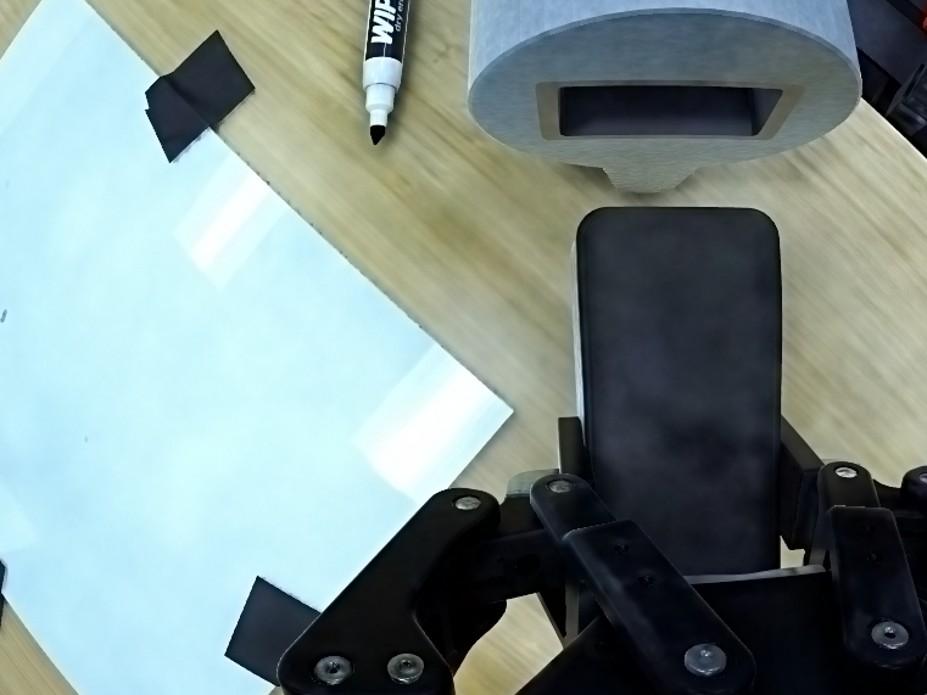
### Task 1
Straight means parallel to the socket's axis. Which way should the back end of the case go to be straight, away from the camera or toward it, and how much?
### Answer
Away from the camera, 2 degrees.
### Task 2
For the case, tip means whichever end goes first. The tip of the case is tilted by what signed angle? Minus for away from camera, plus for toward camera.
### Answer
-2°
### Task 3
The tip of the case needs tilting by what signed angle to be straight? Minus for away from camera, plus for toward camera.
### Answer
+2°
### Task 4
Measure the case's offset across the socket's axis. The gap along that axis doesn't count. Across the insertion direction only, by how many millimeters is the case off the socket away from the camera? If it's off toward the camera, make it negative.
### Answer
+6 mm
